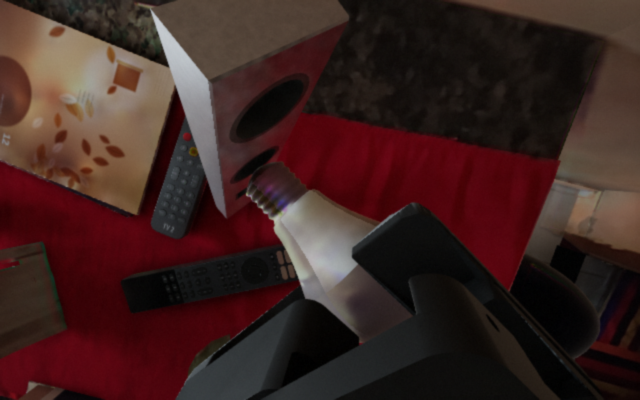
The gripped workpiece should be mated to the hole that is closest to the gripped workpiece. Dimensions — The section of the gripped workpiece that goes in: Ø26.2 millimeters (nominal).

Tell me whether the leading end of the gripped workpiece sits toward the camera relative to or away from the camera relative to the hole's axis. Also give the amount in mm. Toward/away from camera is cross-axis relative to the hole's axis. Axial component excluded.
Unclear from this view: probably between 14.0 mm toward and 2.0 mm toward. A closer look or another angle would help.
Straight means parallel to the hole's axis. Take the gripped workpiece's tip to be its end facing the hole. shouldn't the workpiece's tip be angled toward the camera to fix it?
yes
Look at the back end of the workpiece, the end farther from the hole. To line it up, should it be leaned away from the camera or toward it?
Away
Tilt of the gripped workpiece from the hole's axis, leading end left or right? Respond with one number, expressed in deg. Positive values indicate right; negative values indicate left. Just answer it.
-5
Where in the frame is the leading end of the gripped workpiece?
(258, 171)
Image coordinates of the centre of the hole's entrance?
(255, 165)
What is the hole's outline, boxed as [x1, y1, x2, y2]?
[234, 148, 275, 181]
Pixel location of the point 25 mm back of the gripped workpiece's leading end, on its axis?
(290, 204)
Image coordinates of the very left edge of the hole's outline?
(234, 180)
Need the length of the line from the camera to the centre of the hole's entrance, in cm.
13.8 cm
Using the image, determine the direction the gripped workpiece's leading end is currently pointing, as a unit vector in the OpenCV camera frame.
[-0.70, -0.72, 0.03]
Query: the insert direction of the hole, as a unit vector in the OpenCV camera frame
[-0.62, -0.78, -0.07]
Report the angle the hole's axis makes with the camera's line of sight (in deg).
78°
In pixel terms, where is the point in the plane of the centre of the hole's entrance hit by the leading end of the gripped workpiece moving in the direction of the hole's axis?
(252, 164)
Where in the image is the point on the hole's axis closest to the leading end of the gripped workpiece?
(260, 171)
